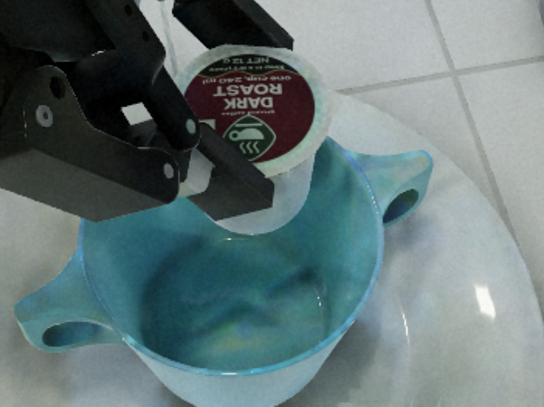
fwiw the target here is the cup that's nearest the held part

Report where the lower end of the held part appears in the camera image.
(251, 189)

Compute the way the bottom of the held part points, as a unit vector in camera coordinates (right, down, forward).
[0.06, 0.66, 0.75]

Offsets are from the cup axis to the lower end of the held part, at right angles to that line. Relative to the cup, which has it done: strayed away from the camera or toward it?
away

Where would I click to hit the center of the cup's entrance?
(230, 231)

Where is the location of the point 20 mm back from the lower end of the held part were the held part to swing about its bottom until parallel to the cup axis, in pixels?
(250, 155)

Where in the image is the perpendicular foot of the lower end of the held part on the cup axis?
(230, 230)

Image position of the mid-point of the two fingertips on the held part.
(262, 134)

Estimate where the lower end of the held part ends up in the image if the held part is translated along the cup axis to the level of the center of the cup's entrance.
(251, 190)

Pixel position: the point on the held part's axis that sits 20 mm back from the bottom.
(249, 155)
